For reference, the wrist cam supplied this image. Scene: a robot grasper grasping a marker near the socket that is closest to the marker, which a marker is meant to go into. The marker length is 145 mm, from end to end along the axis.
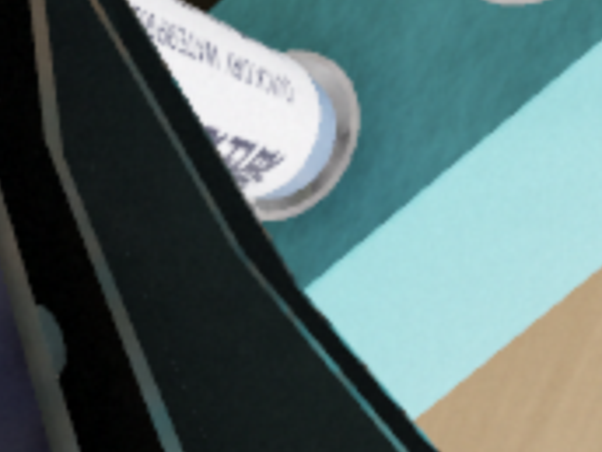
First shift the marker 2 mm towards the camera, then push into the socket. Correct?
Not yet. That move goes the wrong way. Tilt the marker's rear end 4 degrees up in the image and 9 degrees away from the camera, pivoting on its leading end. Move the marker 2 mm away from the camera. Then slide it straight in.
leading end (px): [278, 133]
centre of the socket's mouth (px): [280, 133]
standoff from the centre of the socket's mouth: 4 mm
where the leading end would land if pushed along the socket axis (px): [292, 142]
